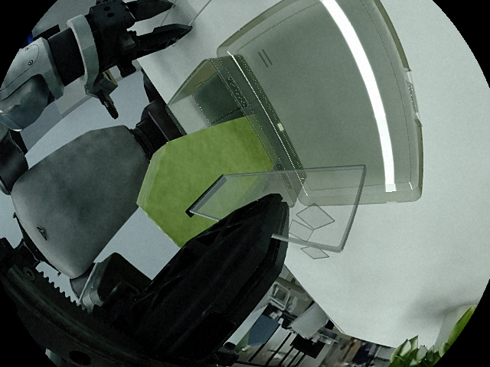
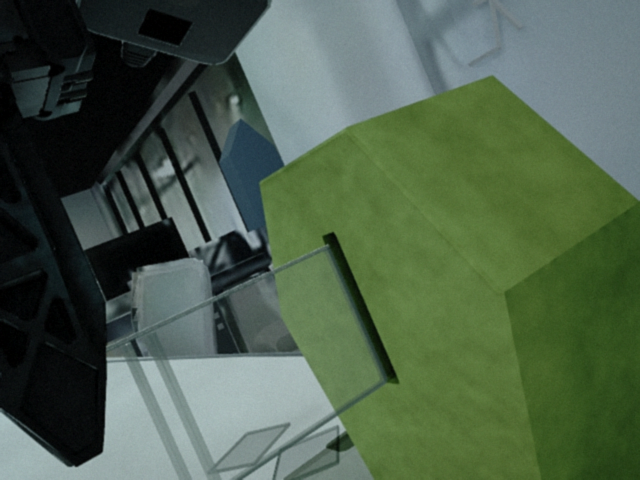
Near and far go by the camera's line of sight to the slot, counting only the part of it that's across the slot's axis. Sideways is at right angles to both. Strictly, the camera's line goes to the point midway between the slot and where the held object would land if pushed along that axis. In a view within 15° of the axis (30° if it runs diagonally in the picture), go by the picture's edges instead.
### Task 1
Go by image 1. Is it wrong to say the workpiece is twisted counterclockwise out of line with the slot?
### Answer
No
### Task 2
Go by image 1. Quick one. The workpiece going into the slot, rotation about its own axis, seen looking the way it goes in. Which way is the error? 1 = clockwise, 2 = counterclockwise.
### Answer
2
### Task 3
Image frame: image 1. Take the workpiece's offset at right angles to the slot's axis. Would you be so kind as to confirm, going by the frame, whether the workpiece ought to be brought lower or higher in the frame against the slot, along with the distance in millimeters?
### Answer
Lower, 1.7 mm
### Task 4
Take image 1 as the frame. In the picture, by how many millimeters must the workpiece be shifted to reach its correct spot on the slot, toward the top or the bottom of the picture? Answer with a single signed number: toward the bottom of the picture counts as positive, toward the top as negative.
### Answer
+1.7 mm
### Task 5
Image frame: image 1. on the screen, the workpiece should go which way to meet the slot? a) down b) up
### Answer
a
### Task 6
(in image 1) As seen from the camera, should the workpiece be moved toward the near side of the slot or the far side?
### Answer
far
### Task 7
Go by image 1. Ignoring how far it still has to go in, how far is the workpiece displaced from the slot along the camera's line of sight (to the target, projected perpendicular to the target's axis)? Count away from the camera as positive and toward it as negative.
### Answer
-1.8 mm
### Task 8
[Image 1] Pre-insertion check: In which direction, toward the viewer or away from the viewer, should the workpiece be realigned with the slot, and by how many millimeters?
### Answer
Away from the viewer, 1.8 mm
